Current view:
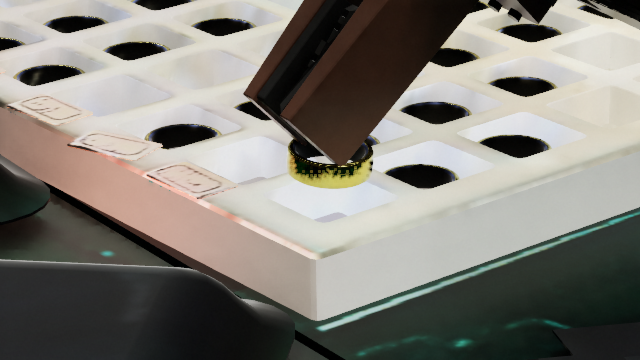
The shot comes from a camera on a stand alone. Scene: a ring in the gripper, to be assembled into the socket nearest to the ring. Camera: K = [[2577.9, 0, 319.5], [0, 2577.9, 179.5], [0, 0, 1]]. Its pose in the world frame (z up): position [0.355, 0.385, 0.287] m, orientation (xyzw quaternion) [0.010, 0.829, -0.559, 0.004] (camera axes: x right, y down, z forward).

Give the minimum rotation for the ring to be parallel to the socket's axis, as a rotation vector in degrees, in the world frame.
[3, 4, 0]

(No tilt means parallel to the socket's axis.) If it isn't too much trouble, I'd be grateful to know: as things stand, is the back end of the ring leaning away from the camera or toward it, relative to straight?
Toward

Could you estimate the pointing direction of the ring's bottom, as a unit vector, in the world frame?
[0.07, -0.05, -1.00]

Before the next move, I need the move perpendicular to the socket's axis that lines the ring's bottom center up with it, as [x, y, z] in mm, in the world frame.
[-0.3, 0.2, 0.0]

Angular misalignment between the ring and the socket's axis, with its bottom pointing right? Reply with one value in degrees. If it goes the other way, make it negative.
-4

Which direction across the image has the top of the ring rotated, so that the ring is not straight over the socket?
Right

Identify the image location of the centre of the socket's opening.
(330, 196)

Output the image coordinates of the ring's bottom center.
(329, 171)

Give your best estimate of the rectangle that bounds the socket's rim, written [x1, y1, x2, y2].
[260, 170, 401, 223]

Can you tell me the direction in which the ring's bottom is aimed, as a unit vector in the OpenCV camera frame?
[-0.05, 0.91, 0.42]

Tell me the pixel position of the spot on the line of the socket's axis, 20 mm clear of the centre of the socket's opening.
(329, 127)

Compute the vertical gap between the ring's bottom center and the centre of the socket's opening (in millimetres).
7 mm

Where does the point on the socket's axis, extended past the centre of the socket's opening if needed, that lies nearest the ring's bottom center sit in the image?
(330, 172)

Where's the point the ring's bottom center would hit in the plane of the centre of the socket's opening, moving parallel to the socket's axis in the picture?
(329, 195)
